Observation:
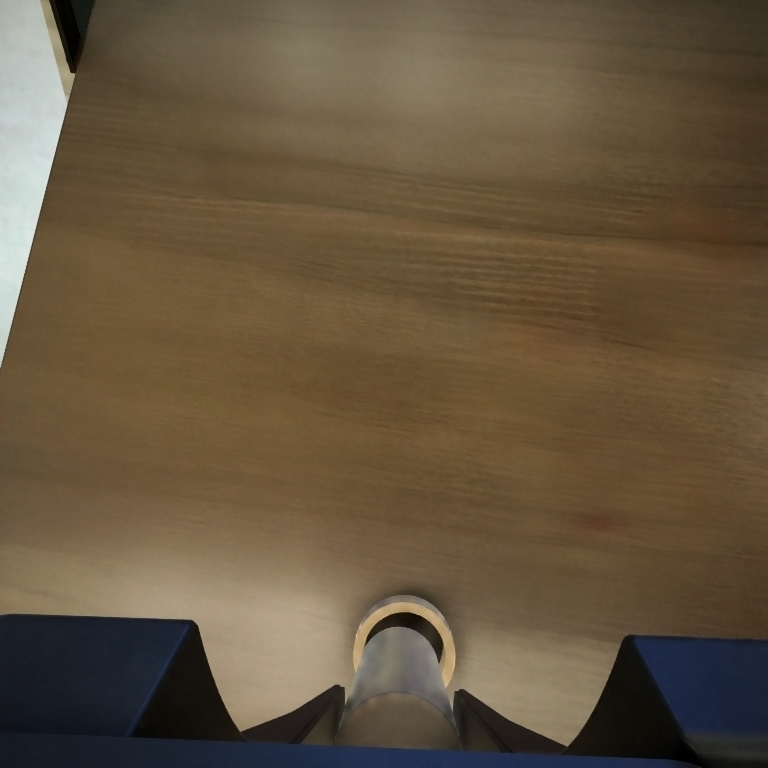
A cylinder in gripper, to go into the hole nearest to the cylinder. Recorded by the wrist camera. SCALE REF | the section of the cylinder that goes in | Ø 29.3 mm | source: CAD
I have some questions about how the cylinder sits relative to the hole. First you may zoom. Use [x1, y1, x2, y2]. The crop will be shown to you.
[310, 508, 570, 768]
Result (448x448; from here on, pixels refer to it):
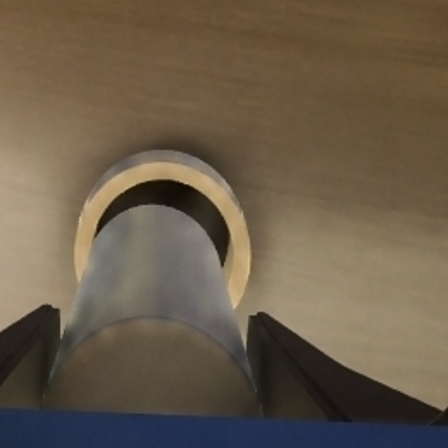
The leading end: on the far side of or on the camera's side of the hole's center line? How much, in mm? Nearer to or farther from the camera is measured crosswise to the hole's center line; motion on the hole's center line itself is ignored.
0 mm
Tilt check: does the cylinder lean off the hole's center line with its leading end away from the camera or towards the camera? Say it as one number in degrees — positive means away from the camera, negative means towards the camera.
5
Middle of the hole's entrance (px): x=162, y=254
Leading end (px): x=153, y=277
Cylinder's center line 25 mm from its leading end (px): x=153, y=309
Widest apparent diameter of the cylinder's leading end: 149 px
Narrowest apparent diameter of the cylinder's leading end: 136 px
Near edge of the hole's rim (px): x=161, y=179
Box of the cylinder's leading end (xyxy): [85, 204, 221, 353]
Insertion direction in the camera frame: [0.03, 0.17, 0.99]
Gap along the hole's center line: 15 mm
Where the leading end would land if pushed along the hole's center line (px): x=153, y=256
